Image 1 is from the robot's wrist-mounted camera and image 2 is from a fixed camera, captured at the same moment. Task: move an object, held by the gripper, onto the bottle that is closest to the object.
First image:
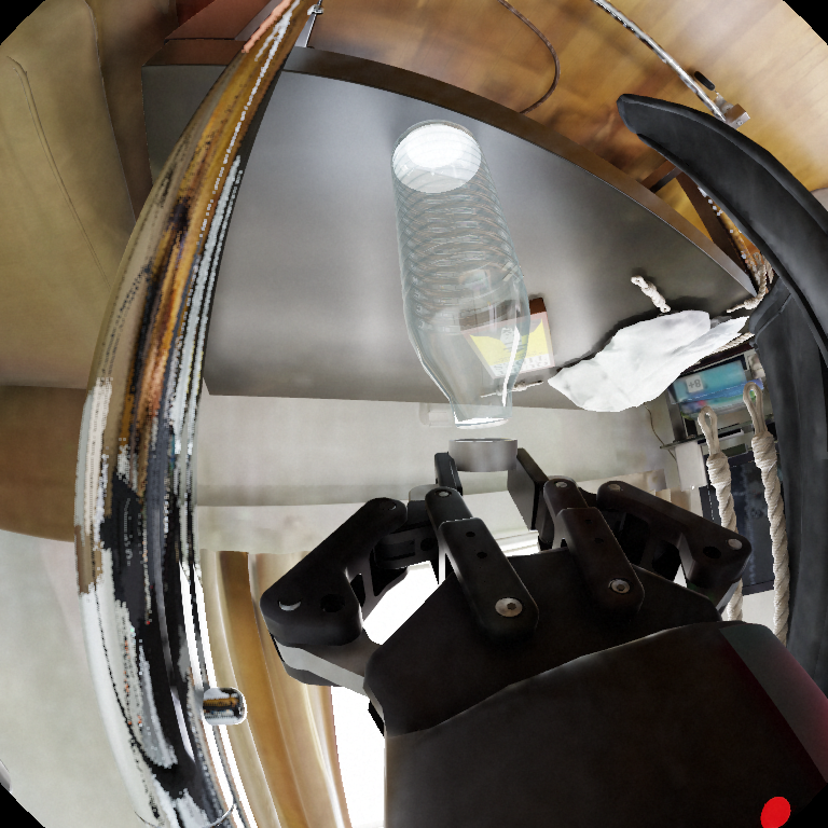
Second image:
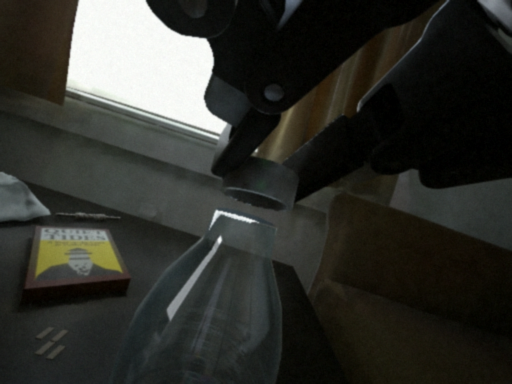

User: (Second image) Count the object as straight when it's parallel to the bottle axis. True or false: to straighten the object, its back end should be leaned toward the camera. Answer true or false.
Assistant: true

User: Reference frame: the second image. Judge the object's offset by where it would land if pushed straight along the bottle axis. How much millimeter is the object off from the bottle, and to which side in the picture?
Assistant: 1.2 mm to the right

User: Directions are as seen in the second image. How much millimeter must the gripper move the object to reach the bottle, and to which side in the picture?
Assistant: 1.2 mm to the left

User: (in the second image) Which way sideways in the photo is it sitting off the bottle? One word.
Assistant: right

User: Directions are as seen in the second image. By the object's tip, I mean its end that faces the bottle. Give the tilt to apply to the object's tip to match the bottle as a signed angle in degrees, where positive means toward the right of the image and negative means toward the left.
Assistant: -2°

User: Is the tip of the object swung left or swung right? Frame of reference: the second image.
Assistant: It's swung right.

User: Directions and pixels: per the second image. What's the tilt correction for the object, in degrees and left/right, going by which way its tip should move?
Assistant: 2° left
